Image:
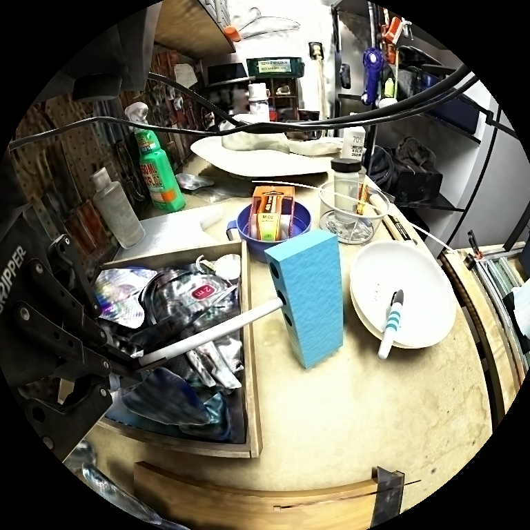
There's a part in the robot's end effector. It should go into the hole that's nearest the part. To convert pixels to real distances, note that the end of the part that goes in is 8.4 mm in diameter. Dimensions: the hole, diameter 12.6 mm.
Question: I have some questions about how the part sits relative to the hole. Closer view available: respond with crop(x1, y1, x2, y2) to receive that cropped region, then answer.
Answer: crop(220, 250, 320, 350)
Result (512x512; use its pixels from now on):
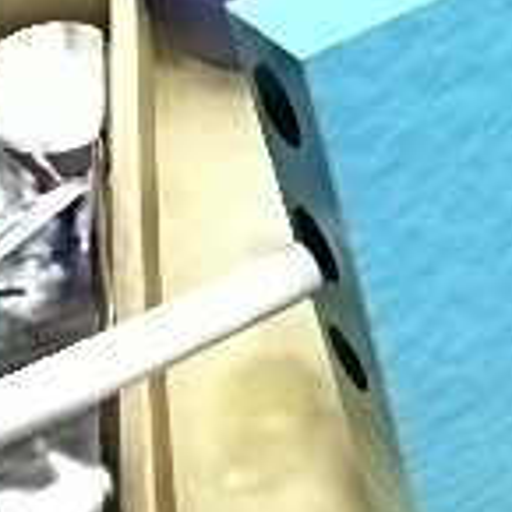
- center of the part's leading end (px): [307, 266]
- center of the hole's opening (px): [316, 244]
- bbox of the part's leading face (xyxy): [292, 240, 323, 291]
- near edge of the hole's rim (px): [326, 239]
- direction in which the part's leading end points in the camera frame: [0.86, -0.36, 0.35]
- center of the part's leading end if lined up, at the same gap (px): [304, 250]
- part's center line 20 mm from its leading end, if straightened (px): [185, 327]
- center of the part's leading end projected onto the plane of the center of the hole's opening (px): [318, 260]
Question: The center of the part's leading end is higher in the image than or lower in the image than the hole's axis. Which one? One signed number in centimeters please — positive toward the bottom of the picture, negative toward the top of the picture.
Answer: 0.22
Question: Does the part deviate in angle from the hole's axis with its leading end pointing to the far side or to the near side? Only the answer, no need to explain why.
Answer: far side
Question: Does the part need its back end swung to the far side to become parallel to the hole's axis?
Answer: yes
